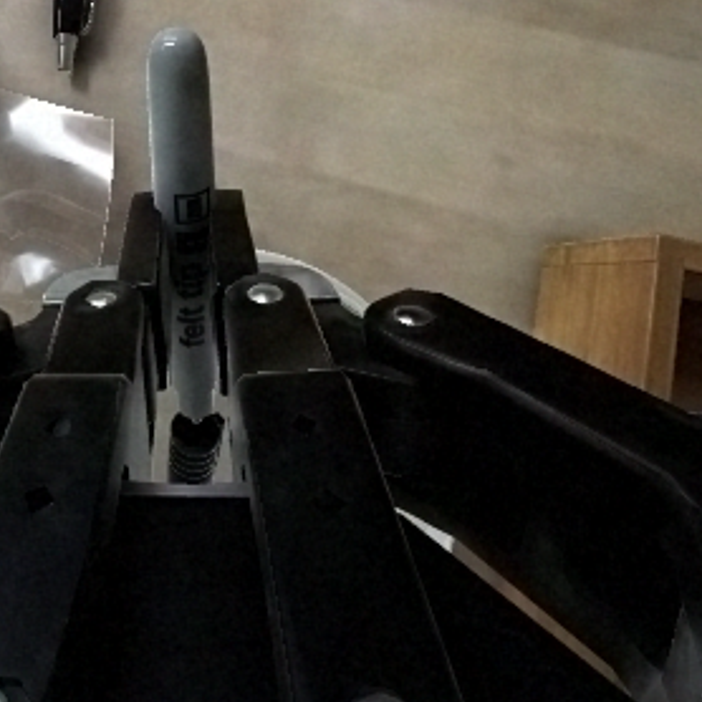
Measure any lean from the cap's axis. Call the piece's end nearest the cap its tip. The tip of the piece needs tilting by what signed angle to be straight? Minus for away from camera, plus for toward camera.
+2°
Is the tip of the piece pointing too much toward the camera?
No
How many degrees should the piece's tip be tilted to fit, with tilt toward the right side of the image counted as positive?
-6°
